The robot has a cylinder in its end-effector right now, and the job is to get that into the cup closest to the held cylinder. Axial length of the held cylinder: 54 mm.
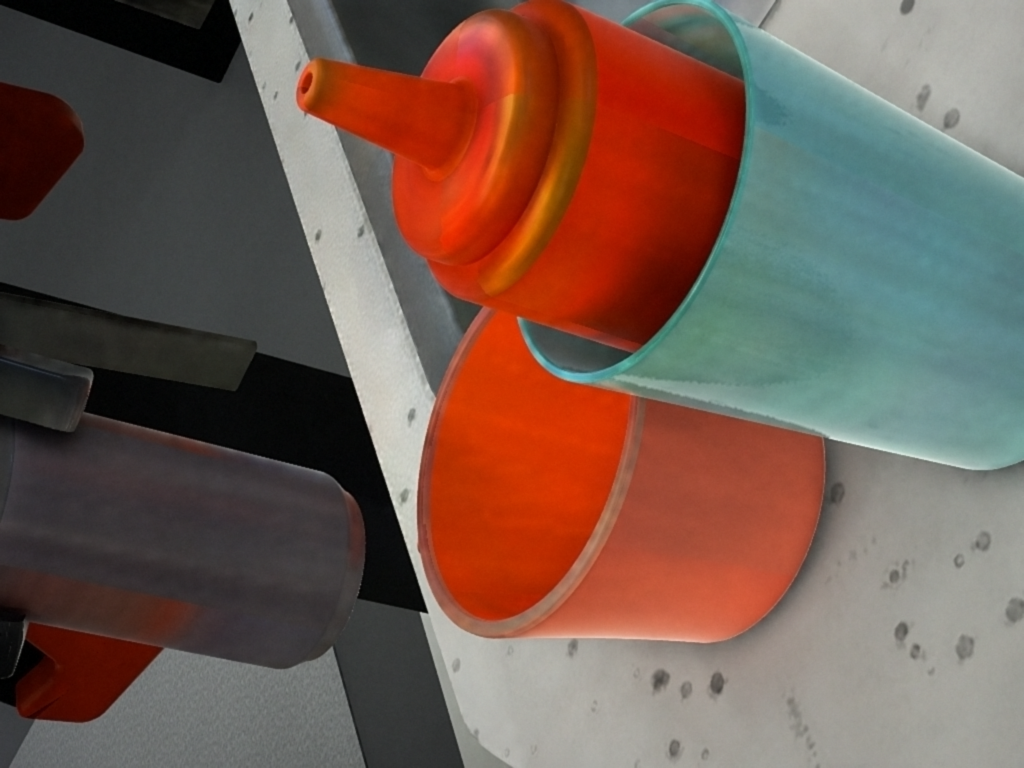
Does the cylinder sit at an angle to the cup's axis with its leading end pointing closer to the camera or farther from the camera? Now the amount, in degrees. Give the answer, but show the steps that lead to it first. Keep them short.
If it were straight, the cylinder would be seen about 64° from end-on
It's seen about 64° from end-on
Its tail end leans 64 - 64 = 0°
Final answer: 0°

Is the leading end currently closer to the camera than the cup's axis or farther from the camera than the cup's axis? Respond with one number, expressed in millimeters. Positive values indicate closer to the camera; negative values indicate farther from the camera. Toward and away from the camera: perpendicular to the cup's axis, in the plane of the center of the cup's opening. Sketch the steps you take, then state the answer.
Leading end at (322, 574), cup at (518, 440)
Gap along the axis ≈ 28.5 mm
Pushed straight in, it lands at (495, 614)
Its miss has a component of 20.7 px closer to the camera
Scale that way ≈ 3.54 px/mm
Offset = 20.7 / 3.54 = 5.8 mm
Final answer: 5.8

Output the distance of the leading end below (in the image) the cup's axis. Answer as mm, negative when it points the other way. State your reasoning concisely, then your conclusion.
Leading end at (322, 574), cup at (518, 440)
Gap along the axis ≈ 28.5 mm
Pushed straight in, it lands at (495, 614)
Its miss has a component of 174.7 px down in the image
Scale that way ≈ 6.87 px/mm
Offset = 174.7 / 6.87 = 25.4 mm
Final answer: 25.4

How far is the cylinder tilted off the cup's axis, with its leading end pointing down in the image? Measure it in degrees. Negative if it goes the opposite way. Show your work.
Leading end at (322, 574)
30 mm back along its center line: (119, 530)
If it were straight, that would be at (119, 528)
The difference has a component of 1.8 px down in the image
At about 7.77 px/mm, that's 1.8 / 7.77 = 0.2 mm
Its tail end leans asin(0.2 / 30) = 0° that way
Final answer: 0

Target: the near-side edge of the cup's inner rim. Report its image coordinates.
(618, 458)

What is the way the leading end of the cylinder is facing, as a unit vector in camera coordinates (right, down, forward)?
[0.83, 0.24, 0.50]

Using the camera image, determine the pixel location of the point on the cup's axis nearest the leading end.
(350, 392)
